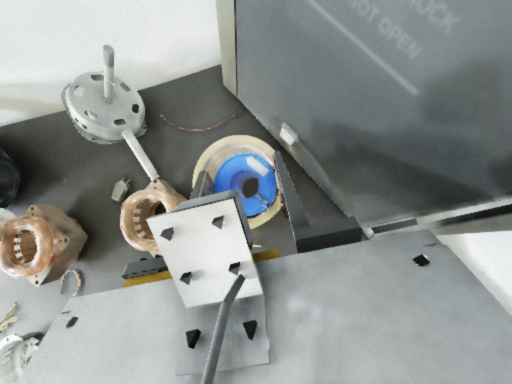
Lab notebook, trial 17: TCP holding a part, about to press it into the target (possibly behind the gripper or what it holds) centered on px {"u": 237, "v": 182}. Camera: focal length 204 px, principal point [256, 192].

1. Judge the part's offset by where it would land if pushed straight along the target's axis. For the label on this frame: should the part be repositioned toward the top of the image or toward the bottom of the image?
Top
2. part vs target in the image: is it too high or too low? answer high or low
low
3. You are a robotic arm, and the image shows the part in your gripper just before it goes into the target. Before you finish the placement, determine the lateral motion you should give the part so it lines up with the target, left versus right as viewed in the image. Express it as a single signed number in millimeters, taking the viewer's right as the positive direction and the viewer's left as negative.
-16.6 mm
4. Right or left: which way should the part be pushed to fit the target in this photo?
It should be pushed to the left.
